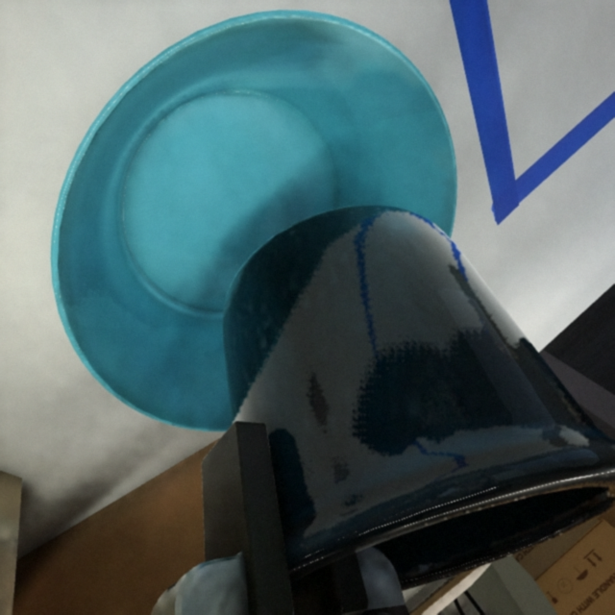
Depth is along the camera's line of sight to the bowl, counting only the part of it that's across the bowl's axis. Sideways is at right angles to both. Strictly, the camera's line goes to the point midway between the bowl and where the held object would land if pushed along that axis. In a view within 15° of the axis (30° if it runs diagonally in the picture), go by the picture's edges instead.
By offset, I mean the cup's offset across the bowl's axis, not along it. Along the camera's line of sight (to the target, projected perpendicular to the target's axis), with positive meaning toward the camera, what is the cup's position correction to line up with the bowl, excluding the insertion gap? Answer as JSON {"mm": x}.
{"mm": 13.8}
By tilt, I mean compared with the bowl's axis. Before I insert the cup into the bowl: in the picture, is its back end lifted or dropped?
Dropped
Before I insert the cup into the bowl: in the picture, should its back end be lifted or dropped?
Lifted
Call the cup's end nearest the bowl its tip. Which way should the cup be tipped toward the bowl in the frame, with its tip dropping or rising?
dropping
